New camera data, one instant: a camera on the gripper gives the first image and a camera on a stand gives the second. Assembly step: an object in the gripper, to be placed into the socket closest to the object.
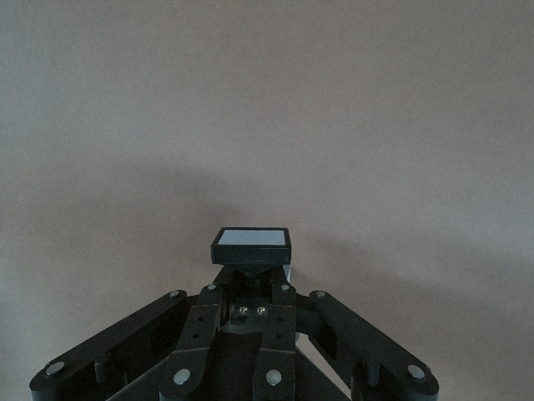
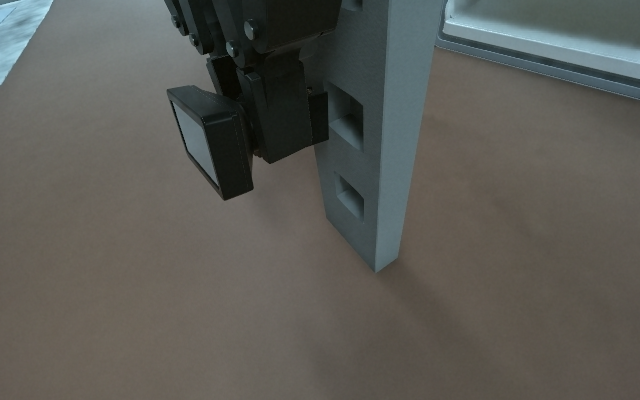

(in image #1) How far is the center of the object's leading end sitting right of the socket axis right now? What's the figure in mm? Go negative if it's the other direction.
18.4
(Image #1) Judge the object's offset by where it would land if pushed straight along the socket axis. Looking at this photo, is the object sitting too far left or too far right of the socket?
It's sitting too far right.
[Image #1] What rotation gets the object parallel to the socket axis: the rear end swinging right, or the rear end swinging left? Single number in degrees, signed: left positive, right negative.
-6
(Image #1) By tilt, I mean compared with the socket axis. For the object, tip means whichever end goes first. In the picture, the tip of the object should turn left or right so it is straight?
left
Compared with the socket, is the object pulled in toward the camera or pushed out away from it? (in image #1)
Pulled in
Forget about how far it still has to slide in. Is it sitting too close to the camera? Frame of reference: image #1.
Yes
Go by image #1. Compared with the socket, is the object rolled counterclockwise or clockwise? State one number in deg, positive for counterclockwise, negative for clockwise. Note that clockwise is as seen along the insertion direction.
11
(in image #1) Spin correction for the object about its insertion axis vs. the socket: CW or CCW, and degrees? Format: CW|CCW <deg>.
CW 11
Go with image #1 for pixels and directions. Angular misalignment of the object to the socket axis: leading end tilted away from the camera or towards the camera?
Away
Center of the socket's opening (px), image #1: [229, 311]
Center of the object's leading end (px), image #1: [254, 307]
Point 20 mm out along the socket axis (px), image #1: [231, 286]
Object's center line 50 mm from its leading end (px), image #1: [253, 247]
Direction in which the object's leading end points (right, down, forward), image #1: [0.00, 0.96, 0.26]
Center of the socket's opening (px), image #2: [343, 116]
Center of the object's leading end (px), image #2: [312, 109]
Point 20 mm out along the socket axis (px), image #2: [306, 135]
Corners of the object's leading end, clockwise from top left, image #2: [296, 81], [328, 91], [329, 139], [299, 124]
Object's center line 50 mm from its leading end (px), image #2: [214, 136]
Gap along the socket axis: 5.7 mm
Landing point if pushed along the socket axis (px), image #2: [322, 105]
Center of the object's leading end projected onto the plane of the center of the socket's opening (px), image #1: [253, 314]
